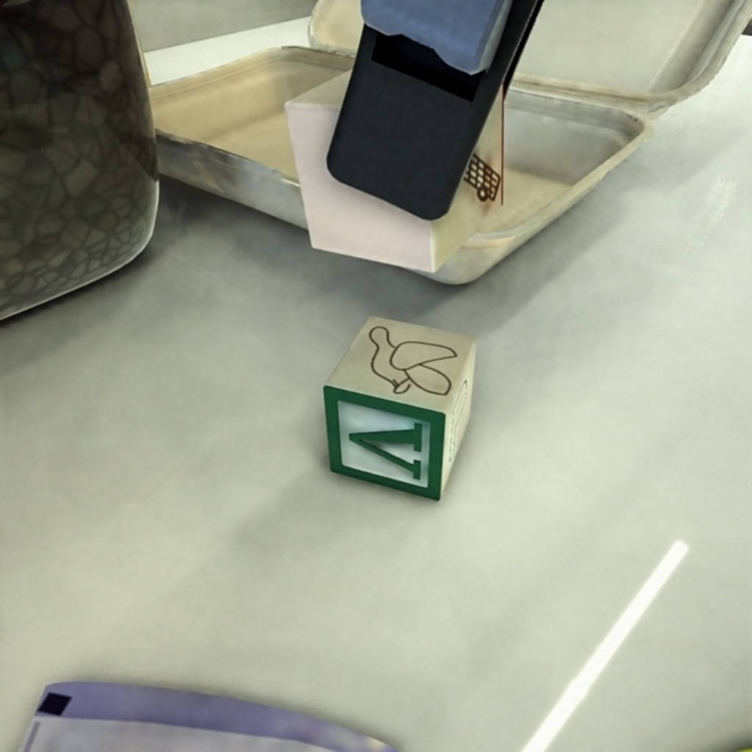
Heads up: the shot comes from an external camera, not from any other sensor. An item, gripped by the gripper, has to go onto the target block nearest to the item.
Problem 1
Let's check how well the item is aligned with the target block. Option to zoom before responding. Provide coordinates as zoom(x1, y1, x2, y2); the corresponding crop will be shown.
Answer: zoom(220, 130, 550, 460)
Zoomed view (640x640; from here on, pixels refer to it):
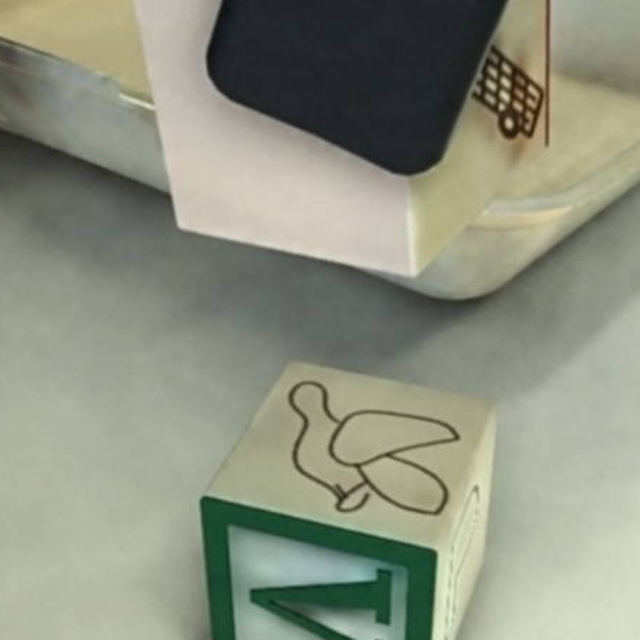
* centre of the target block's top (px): (356, 446)
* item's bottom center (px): (366, 189)
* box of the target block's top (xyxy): [195, 357, 502, 554]
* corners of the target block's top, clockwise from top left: (288, 357), (502, 398), (437, 554), (195, 498)
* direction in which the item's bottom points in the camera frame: [0.12, 0.78, 0.62]
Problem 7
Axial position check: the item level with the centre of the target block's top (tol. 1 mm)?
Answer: no
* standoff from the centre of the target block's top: 35.3 mm
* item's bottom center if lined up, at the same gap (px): (358, 188)
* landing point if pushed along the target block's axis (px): (362, 446)
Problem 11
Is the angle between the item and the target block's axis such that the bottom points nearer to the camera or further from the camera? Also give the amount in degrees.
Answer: 1.1 degrees nearer
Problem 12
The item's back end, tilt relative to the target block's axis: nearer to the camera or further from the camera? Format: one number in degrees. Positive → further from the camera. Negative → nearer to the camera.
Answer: 1.1
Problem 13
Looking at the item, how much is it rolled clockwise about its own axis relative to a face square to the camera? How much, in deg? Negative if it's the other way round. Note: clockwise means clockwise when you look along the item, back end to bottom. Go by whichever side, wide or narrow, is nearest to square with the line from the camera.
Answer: 32.5
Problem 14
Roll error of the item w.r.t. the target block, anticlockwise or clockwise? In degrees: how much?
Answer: 12.2 degrees clockwise
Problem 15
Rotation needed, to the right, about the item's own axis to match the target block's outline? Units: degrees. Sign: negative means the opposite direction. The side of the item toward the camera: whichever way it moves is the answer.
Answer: 12.2
